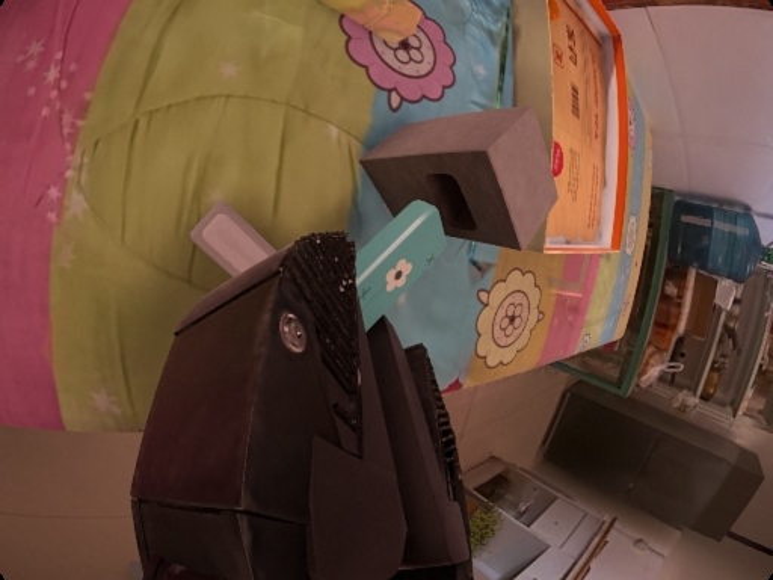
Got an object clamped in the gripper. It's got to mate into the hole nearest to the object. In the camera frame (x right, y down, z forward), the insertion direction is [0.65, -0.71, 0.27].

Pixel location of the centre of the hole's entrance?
[451, 202]
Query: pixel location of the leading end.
[433, 221]
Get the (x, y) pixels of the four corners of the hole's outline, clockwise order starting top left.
[422, 173], [453, 173], [479, 232], [449, 227]
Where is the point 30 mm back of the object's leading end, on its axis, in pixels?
[379, 276]
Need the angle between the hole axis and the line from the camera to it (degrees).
55.5°
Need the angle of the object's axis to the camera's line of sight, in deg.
62.2°
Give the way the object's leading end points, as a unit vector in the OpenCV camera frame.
[0.68, -0.70, 0.23]
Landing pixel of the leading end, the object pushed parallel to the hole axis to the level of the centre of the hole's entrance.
[451, 203]
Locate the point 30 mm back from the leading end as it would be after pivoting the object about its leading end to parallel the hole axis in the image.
[381, 277]
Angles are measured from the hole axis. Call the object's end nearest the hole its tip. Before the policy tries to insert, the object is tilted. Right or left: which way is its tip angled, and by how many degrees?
Right, 1.6 degrees
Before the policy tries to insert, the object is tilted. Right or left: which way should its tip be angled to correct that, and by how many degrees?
Left, 1.6 degrees
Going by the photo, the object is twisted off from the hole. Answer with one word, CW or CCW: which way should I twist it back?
CCW
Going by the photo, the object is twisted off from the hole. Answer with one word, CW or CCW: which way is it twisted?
CW
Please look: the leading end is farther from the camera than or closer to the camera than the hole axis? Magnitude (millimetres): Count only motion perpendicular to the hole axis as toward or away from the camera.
farther, 0.2 mm
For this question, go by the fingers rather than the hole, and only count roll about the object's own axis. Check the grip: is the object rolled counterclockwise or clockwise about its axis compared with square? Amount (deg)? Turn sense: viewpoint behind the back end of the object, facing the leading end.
clockwise, 11.6°
